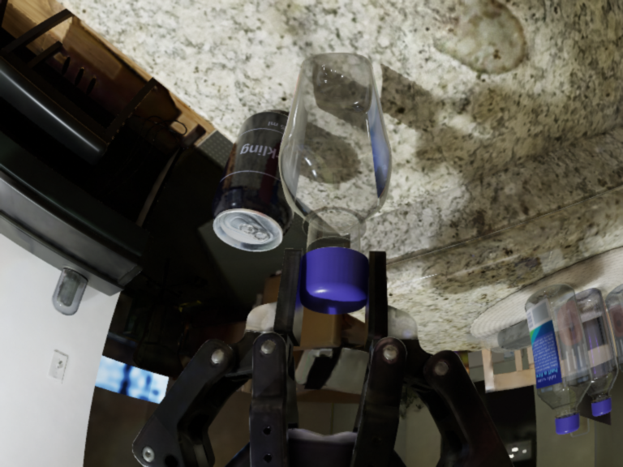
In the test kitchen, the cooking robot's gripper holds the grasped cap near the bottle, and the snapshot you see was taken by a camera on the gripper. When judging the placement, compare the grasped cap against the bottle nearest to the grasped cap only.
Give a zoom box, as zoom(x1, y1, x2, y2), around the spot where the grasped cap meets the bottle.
zoom(280, 190, 400, 310)
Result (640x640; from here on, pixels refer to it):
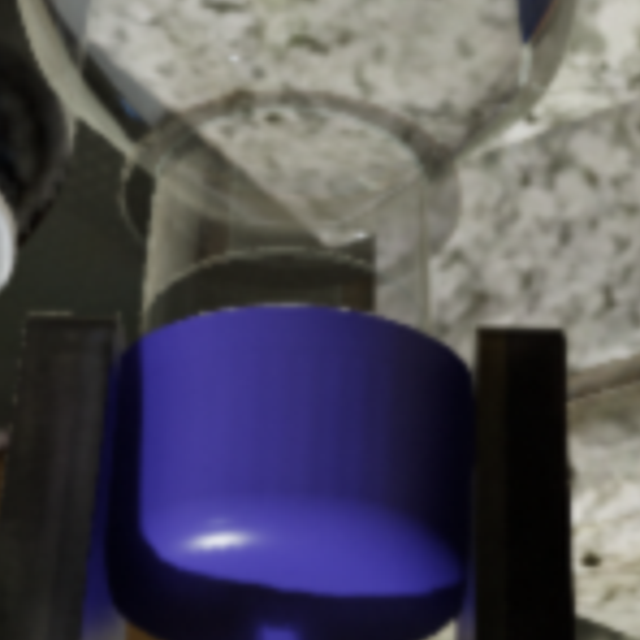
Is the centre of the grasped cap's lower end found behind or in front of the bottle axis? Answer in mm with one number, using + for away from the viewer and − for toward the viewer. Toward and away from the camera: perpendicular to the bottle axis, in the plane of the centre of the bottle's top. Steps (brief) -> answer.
Leading end at (292, 395), bottle at (286, 337)
Gap along the axis ≈ 6.6 mm
Pushed straight on, it lands at (294, 327)
Its miss has a component of 9.8 px toward the viewer
Scale that way ≈ 5.87 px/mm
Offset = 9.8 / 5.87 = 1.7 mm
Answer: -1.7
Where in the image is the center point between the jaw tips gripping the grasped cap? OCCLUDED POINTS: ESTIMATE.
(298, 375)
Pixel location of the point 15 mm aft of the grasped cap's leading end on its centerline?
(287, 561)
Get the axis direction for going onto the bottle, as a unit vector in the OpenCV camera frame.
[0.07, -0.83, 0.56]
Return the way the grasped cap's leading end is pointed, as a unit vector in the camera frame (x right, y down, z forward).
[0.06, -0.84, 0.55]
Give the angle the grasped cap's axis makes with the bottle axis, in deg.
1
